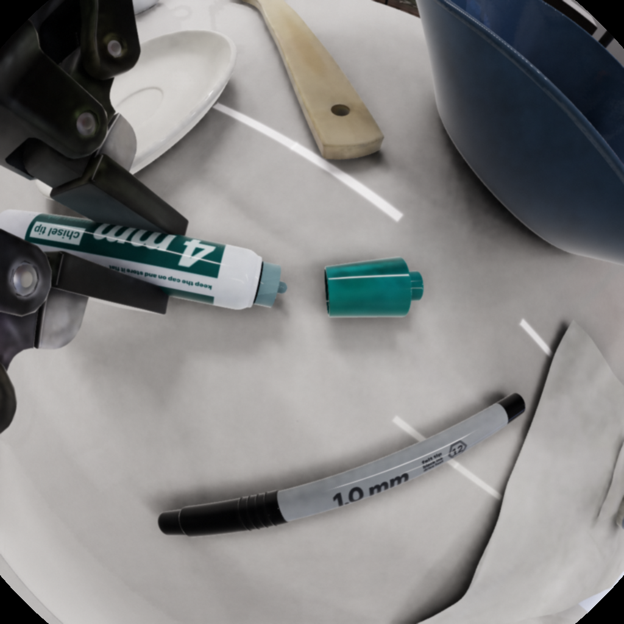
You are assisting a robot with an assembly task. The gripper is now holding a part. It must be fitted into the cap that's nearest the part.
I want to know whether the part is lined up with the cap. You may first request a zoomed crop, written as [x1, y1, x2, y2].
[130, 180, 410, 460]
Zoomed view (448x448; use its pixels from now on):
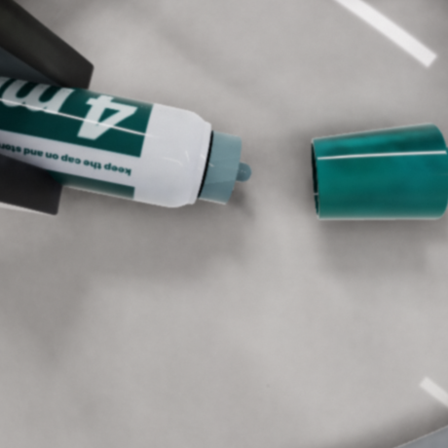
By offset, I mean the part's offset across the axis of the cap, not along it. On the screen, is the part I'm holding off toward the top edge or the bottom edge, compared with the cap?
top
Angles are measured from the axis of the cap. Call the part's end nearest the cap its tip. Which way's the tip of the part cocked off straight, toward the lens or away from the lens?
Away
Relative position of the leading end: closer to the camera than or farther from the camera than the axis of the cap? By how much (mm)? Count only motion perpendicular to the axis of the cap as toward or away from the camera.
Hard to tell from this view: somewhere between 7.0 mm closer and 7.0 mm farther. A closer look or another angle would help.
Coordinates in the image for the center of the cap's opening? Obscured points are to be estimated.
x=314, y=179
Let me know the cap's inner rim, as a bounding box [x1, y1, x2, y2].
[311, 142, 318, 215]
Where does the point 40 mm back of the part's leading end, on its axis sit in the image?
x=37, y=130
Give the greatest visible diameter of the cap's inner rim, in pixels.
74 px
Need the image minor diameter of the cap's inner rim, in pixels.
4 px
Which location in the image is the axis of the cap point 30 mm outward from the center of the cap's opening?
x=153, y=192
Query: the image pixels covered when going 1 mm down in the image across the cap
5.5
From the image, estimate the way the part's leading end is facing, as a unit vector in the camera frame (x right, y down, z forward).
[0.93, 0.19, 0.30]
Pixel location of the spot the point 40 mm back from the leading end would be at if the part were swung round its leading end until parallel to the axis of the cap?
x=56, y=192
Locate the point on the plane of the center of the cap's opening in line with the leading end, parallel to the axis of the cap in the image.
x=313, y=169
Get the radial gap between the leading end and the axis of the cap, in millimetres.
1.9 mm
